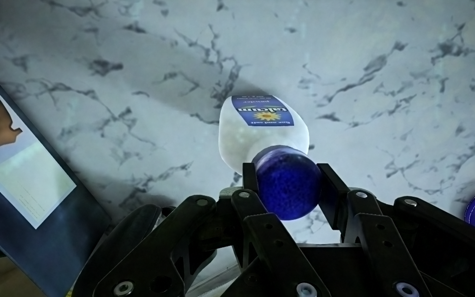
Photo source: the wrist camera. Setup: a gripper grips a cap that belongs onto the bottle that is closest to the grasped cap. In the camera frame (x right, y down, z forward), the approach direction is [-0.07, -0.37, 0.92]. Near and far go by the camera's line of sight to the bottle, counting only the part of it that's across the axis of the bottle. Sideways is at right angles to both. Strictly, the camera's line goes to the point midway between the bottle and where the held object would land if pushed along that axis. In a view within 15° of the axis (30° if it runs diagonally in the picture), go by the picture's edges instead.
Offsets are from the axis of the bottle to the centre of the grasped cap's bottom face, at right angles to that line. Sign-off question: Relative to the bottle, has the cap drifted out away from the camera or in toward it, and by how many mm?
Out away from the camera, 2.4 mm
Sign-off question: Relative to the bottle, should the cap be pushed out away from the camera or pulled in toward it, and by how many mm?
In toward the camera, 2.4 mm
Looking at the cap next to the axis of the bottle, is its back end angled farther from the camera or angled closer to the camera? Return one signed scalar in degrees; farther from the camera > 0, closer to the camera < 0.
-8
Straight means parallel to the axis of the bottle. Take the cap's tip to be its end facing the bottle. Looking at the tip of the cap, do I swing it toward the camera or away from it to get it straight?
Toward
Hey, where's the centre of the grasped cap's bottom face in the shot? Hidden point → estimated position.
[284, 179]
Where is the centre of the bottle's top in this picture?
[277, 171]
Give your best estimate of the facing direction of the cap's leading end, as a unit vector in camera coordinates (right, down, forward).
[-0.02, -0.26, 0.97]
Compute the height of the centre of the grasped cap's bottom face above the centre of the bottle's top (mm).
7.5
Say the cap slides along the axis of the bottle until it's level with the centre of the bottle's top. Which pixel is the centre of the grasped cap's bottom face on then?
[281, 173]
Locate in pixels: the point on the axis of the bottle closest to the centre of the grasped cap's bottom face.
[279, 177]
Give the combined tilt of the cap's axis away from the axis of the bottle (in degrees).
8
